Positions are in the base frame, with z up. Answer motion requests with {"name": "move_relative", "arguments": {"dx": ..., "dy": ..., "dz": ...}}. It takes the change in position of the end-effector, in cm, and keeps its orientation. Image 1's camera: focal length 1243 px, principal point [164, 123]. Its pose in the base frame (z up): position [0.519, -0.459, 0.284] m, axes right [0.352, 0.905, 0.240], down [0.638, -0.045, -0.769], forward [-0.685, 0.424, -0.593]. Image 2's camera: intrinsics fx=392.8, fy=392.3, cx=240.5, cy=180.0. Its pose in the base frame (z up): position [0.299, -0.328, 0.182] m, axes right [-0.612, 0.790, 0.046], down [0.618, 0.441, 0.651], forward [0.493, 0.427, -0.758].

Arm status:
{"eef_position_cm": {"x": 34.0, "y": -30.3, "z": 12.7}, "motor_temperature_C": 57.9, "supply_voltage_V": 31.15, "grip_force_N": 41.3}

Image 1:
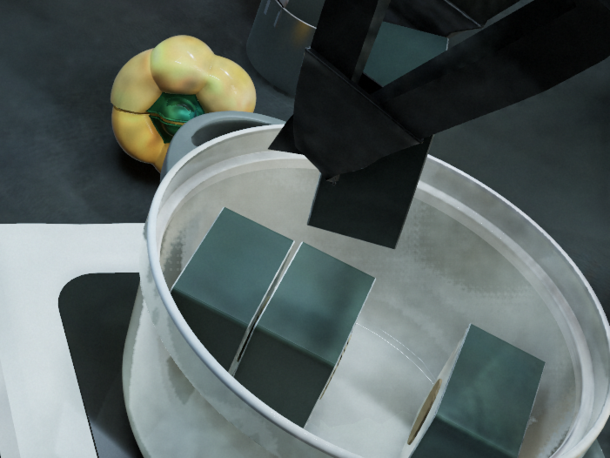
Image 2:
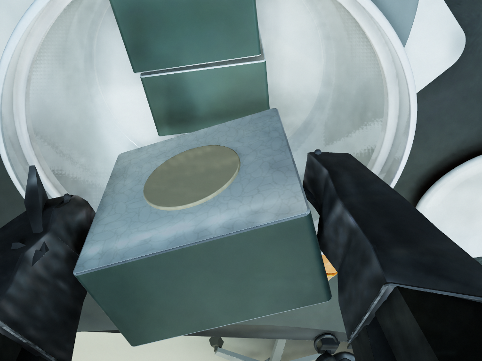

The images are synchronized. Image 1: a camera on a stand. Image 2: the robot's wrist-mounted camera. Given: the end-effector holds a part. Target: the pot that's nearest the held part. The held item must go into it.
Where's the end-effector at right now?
{"x": 34.0, "y": -30.3, "z": 12.7}
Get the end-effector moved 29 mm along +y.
{"name": "move_relative", "arguments": {"dx": 0.0, "dy": 2.9, "dz": 0.0}}
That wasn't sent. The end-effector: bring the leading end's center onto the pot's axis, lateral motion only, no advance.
{"name": "move_relative", "arguments": {"dx": 1.1, "dy": 0.8, "dz": 0.0}}
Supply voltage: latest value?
31.15 V
